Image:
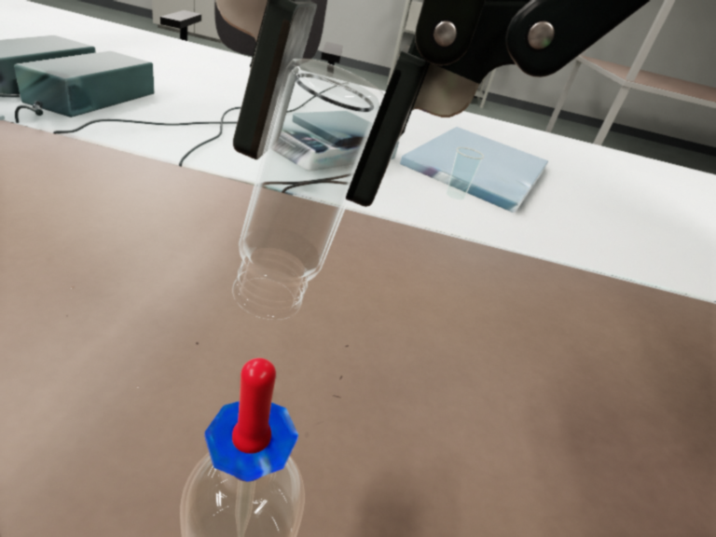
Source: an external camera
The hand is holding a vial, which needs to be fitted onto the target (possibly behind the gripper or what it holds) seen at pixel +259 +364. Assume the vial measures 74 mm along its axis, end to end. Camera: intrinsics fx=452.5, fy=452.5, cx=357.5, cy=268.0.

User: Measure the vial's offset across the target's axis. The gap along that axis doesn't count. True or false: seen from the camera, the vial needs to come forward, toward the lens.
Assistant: True

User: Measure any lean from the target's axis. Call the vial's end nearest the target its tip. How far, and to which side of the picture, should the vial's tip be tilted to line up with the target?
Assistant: 9° to the right

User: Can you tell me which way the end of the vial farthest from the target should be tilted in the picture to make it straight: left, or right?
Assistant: Left
